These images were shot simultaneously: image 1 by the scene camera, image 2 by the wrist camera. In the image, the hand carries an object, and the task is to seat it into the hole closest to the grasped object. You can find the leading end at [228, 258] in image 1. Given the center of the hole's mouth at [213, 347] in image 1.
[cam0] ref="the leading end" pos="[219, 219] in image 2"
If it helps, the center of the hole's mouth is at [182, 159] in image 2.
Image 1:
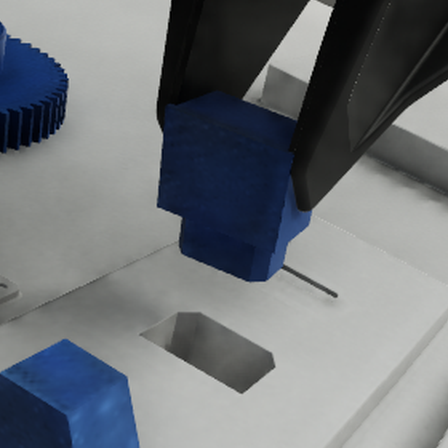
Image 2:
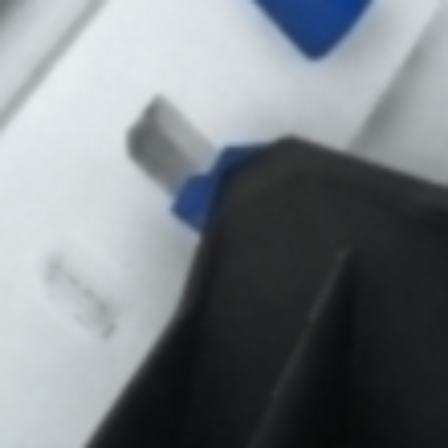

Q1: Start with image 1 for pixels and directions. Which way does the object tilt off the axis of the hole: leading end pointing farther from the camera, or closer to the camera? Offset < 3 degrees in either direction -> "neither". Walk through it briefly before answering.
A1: Leading end at [228, 258]
20 mm back along its center line: [244, 152]
If it were straight, that would be at [252, 154]
The difference has a component of 0.6 px closer to the camera
At about 2.69 px/mm, that's 0.6 / 2.69 = 0.2 mm
Its tail end leans asin(0.2 / 20) = 1° that way, so its leading end points farther from the camera
Answer: neither
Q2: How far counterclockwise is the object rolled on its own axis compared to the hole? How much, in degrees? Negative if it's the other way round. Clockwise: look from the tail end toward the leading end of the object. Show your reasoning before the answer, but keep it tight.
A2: Across its leading end, its midline runs from [184, 240] to [272, 276]
Matched to the hole, that would run from [187, 238] to [269, 279]
So it's rolled about 5° counterclockwise
Answer: +5
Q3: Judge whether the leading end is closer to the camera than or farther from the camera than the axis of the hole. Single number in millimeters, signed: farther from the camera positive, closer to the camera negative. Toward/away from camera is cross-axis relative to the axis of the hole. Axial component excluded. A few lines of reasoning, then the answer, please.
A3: Image 1: leading end at [228, 258], hole at [213, 347]
Image 2: leading end at [219, 219], hole at [182, 159]
Let g be the gap along the axis, d the offset away from image 1's camera, and s the offset to the right in image 1
s ≈ -1.0 mm
In image 1 it looks 14.9 mm out along the axis: 0.77 g + 0.64 d = 14.9
In image 2 it looks 9.3 mm across the axis (down is positive): 0.97 d - 0.22 s = 9.3
Solving: g = 11.6 mm, d = 9.4 mm
Answer: +9.4
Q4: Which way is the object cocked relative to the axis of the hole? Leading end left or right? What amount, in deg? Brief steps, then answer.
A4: Leading end at [228, 258]
20 mm back along its center line: [244, 152]
If it were straight, that would be at [252, 154]
The difference has a component of 8.5 px left
At about 6.71 px/mm, that's 8.5 / 6.71 = 1.3 mm
Its tail end leans asin(1.3 / 20) = 4° that way, so its leading end points right
Answer: Right, 4 degrees
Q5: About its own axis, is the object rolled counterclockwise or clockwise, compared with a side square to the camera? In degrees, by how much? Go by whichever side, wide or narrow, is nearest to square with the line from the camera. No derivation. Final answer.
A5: Clockwise, 27 degrees
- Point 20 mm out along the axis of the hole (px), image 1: [237, 247]
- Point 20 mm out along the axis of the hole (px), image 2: [254, 155]
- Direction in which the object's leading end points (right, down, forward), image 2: [-0.63, -0.03, 0.78]
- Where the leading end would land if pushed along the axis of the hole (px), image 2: [179, 218]
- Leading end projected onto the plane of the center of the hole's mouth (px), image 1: [215, 312]
